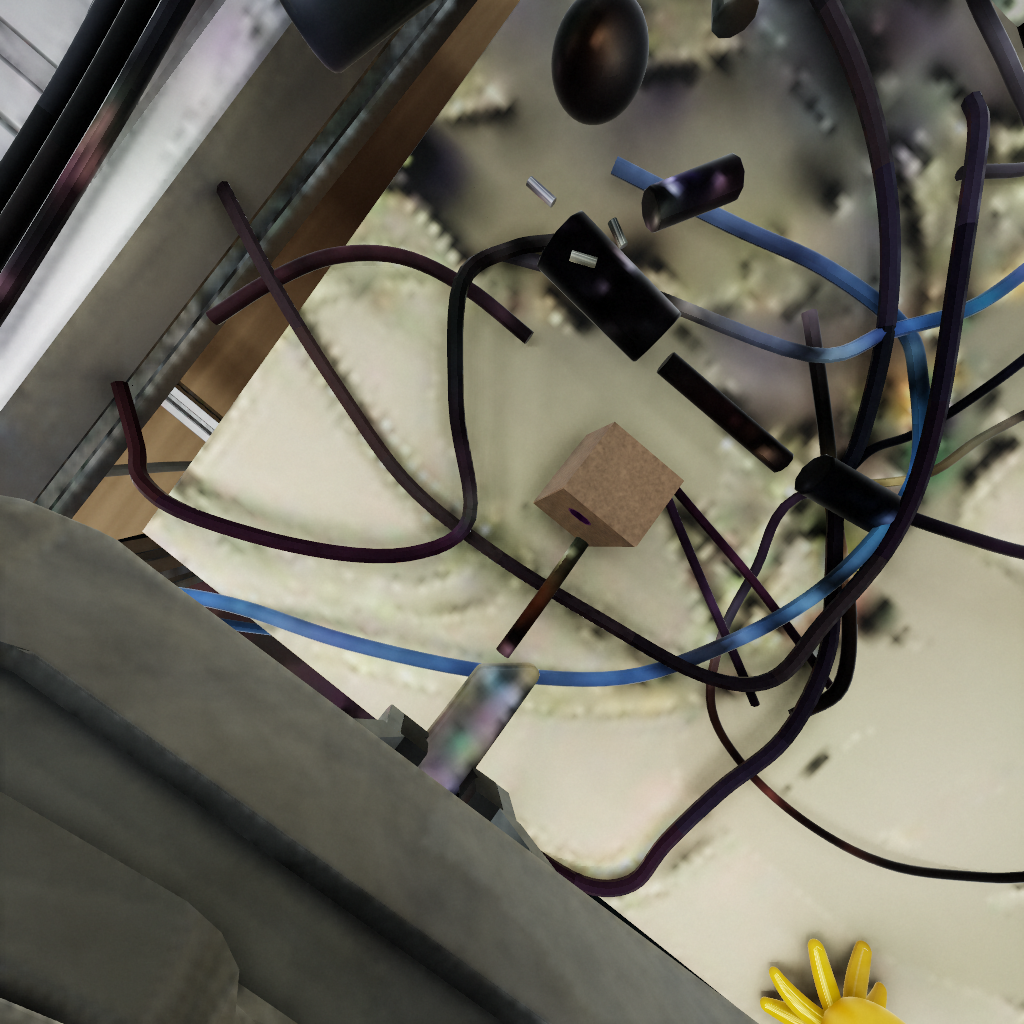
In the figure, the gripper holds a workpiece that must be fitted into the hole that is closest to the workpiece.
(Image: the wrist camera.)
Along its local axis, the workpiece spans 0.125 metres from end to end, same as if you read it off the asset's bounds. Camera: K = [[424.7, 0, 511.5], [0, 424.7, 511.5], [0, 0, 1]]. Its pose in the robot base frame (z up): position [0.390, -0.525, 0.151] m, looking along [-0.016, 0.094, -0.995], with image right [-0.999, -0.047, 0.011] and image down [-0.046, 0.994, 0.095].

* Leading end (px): [582, 540]
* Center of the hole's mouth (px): [579, 516]
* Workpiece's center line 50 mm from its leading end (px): [491, 662]
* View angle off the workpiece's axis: 78°
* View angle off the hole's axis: 76°
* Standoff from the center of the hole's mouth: 5.4 mm
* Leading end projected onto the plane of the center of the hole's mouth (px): [592, 528]
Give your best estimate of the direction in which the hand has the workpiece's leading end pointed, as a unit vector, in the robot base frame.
[-0.58, -0.78, -0.23]
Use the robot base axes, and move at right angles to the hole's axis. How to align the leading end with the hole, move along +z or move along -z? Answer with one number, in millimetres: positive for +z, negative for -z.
+1.3
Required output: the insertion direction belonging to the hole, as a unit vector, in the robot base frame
[-0.58, -0.78, -0.22]
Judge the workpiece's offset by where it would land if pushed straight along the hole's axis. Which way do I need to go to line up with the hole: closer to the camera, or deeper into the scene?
Closer to the camera.
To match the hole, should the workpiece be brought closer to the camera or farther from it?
Closer
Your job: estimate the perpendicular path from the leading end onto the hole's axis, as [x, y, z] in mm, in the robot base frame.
[4.8, -3.9, 1.3]
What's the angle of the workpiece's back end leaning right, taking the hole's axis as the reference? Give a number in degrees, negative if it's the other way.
0
